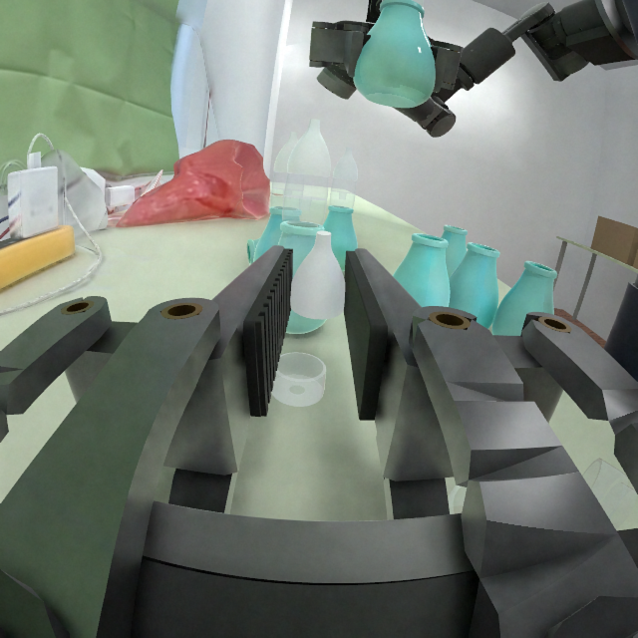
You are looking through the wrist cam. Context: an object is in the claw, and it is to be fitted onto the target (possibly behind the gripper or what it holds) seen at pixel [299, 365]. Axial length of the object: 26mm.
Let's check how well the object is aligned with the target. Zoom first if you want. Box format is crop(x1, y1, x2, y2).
crop(250, 180, 480, 410)
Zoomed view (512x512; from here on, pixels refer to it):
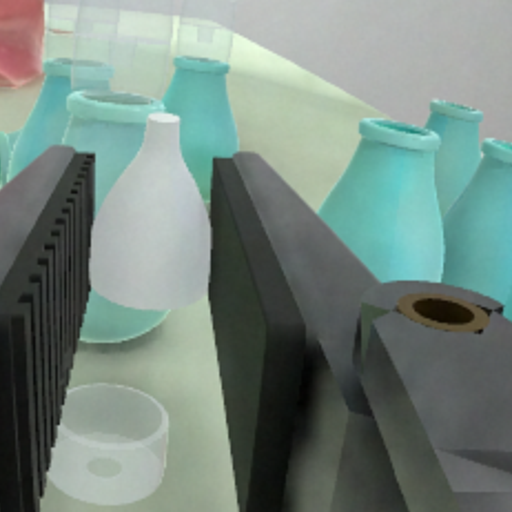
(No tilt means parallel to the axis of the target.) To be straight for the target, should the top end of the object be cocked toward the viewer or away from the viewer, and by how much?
Away from the viewer, 7°
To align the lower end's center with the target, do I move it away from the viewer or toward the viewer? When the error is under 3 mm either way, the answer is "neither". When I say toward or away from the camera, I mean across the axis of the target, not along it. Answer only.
Toward
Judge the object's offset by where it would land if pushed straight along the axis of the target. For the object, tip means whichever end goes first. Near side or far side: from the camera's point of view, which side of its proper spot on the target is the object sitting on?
Far side
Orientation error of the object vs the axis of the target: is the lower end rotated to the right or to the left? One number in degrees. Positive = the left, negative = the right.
-1
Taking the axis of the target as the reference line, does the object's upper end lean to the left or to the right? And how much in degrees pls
Left, 1°
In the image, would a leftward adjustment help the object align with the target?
Yes
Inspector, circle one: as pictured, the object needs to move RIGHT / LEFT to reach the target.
Left
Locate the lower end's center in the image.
(148, 277)
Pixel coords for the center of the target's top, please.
(109, 412)
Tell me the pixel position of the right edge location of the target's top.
(169, 419)
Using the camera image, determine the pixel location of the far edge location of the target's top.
(114, 382)
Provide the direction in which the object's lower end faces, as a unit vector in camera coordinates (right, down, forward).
[-0.09, 0.84, 0.53]
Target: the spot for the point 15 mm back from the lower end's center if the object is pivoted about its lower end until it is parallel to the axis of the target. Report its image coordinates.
(159, 184)
